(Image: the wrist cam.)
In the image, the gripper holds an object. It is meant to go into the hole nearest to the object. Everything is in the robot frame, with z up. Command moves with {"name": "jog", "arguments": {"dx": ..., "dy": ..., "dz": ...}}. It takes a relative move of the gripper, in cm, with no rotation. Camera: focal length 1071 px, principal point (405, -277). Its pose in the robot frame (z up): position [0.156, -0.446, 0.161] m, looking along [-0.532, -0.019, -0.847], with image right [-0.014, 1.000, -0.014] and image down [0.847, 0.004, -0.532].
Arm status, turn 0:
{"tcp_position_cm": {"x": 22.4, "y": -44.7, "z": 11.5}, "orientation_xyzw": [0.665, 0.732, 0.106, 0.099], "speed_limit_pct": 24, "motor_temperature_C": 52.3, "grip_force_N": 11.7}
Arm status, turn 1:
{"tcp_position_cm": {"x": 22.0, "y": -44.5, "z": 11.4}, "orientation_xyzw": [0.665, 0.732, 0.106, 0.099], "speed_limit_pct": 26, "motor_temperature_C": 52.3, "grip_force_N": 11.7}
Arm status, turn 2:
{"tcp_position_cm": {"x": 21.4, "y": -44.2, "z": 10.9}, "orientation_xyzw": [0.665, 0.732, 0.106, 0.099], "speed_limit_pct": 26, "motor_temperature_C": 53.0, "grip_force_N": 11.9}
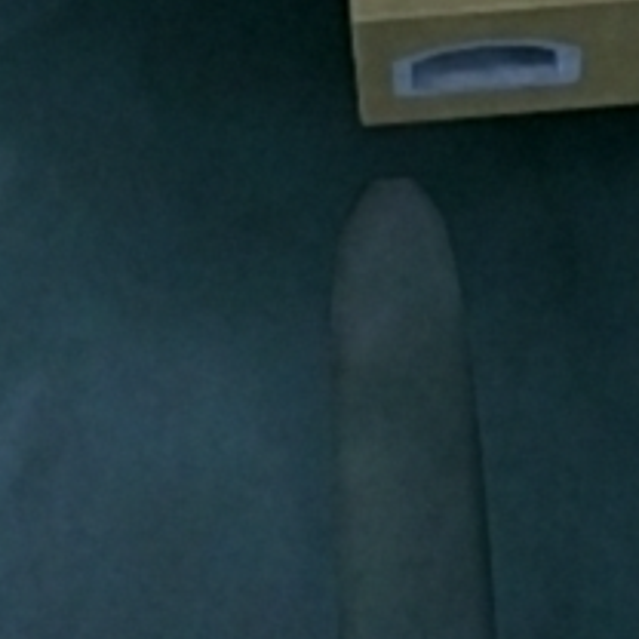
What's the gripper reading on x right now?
21.4

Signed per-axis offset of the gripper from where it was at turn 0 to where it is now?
{"x": -1.0, "y": 0.5, "z": -0.6}

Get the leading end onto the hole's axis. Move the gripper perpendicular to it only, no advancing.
{"name": "jog", "arguments": {"dx": -0.2, "dy": 1.0, "dz": 0.2}}

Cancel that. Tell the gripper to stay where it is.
{"name": "jog", "arguments": {"dx": 0.0, "dy": 0.0, "dz": 0.0}}

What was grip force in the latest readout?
11.9 N
